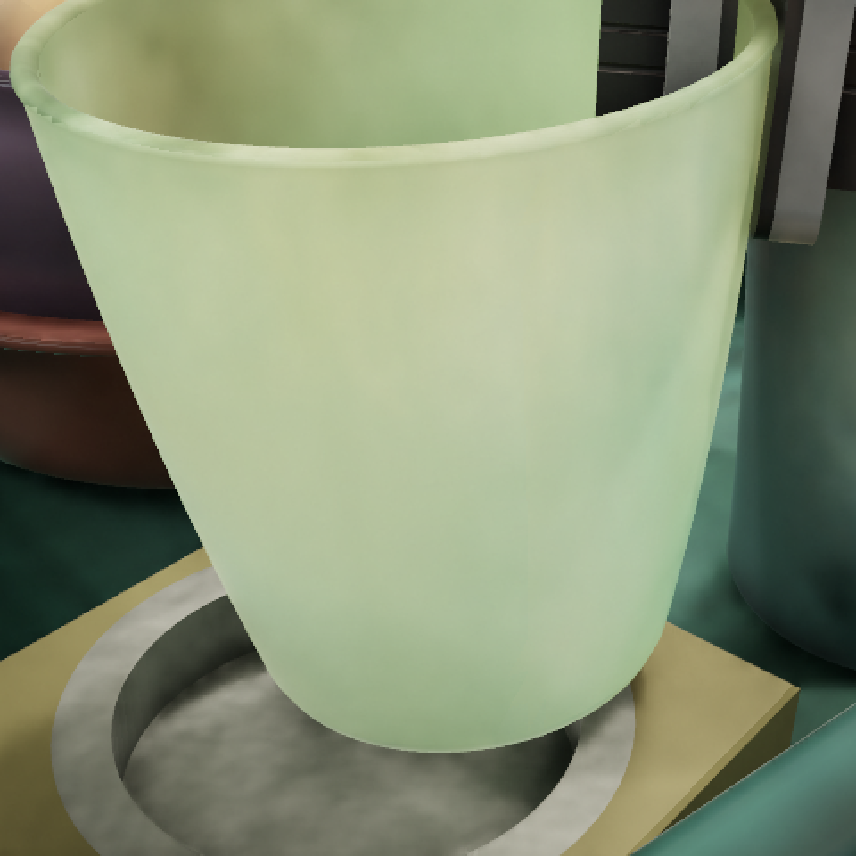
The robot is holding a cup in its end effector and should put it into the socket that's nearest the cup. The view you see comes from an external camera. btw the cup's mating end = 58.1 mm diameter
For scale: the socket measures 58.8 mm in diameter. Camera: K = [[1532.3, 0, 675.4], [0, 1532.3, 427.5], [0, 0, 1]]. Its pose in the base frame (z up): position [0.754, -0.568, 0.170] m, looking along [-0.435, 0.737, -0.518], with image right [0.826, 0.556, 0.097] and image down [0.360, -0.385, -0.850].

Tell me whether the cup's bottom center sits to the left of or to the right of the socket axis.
Right
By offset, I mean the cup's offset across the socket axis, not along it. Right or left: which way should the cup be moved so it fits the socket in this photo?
left
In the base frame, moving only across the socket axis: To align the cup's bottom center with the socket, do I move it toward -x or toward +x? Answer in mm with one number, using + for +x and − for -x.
-3.7
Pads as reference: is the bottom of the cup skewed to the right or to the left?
Right
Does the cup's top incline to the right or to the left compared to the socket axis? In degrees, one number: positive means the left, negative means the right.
6
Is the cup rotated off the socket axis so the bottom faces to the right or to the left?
Right
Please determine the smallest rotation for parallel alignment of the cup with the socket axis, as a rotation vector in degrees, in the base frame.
[-4, 5, 0]
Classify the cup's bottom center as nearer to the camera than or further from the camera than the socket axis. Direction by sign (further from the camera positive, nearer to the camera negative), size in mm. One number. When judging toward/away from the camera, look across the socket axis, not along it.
10.9
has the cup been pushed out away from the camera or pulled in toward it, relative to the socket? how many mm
pushed out away from the camera, 10.9 mm
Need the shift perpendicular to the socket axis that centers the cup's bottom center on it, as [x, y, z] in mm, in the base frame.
[-3.7, -17.9, 0.0]
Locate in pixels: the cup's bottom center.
[468, 620]
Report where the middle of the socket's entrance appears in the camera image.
[353, 704]
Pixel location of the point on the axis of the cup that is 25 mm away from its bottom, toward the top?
[451, 465]
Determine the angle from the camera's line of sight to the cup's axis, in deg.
52
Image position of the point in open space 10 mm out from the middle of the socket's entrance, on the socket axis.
[352, 643]
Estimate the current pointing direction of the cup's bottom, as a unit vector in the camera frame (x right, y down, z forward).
[0.01, 0.85, 0.53]
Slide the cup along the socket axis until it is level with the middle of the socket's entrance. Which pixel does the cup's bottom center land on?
[467, 647]
